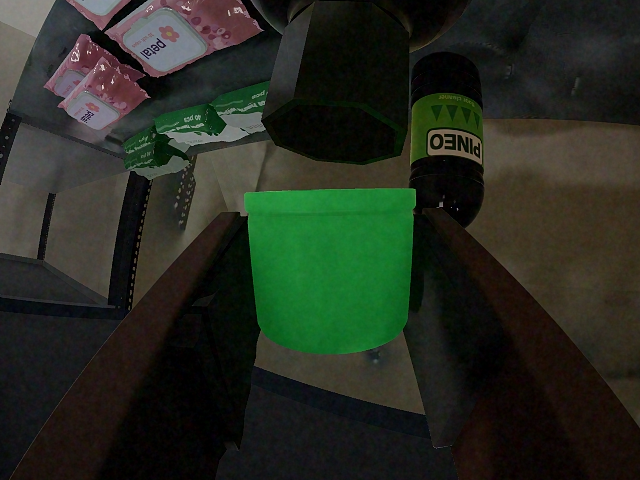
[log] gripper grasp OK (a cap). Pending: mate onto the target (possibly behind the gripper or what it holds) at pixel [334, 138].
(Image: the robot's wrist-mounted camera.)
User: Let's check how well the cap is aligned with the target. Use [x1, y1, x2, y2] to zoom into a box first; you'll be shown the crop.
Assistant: [160, 40, 480, 360]
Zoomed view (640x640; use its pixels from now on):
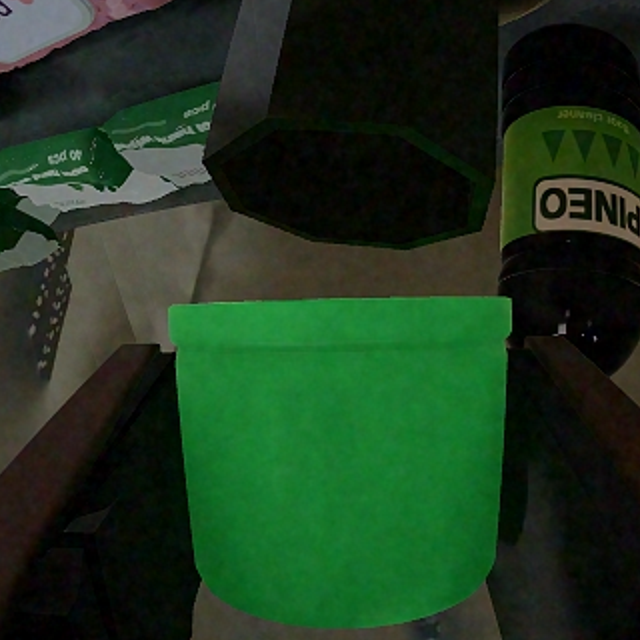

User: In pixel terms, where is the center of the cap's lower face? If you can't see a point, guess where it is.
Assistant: (339, 298)

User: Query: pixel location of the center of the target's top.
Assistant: (348, 196)

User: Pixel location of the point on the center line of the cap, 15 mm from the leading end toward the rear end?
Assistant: (343, 462)

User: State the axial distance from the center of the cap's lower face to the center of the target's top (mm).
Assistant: 7.3

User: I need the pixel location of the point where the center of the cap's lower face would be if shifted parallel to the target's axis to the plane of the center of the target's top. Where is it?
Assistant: (349, 223)

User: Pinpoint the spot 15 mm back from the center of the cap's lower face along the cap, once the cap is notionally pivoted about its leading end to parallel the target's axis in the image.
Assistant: (317, 466)

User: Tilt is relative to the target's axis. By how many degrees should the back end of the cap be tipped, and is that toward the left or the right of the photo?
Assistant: 8.9°, toward the left.

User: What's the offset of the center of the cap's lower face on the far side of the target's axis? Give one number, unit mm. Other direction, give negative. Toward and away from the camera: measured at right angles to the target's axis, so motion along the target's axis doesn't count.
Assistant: 5.8

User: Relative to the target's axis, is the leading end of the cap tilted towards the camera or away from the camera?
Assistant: towards

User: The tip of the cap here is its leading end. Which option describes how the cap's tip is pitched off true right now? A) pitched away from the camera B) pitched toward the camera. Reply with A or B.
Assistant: B

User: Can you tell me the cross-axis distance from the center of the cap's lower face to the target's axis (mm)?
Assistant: 5.8
